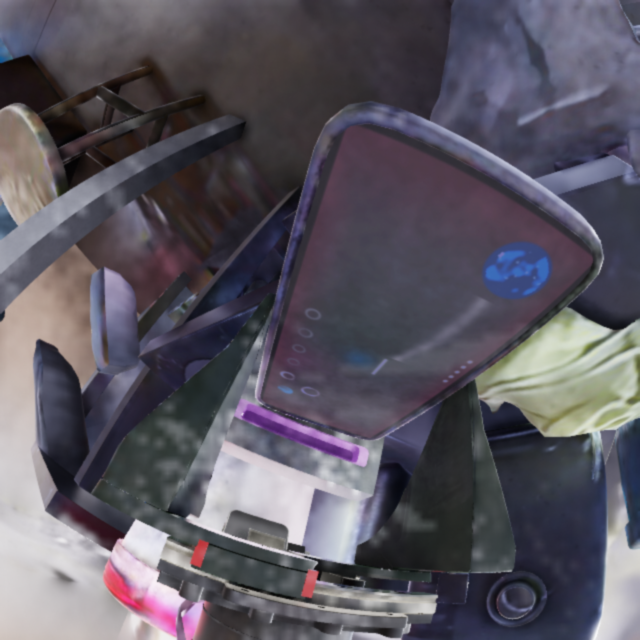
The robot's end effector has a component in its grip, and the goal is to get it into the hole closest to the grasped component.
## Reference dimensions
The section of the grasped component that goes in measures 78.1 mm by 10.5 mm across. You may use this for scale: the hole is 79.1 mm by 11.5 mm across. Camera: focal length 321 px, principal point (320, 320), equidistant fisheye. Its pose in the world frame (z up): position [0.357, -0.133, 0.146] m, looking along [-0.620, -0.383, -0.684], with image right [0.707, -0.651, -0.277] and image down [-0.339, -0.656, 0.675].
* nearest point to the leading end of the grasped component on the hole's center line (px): (307, 427)
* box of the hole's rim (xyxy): [240, 402, 360, 463]

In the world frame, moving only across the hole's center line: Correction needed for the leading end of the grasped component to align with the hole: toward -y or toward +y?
+y

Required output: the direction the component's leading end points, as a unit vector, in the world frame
[-0.86, -0.50, -0.10]

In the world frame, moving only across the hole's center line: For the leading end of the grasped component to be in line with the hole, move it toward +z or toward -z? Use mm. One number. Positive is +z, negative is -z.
8.4
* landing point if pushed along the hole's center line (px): (310, 424)

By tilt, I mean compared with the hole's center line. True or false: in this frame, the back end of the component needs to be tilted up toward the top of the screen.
True

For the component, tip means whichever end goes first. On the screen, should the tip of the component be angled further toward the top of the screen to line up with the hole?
No
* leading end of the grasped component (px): (316, 417)

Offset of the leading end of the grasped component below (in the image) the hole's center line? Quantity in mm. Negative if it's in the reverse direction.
-7.2

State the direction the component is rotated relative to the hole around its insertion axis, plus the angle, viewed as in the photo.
counterclockwise, 2°
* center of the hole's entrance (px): (302, 434)
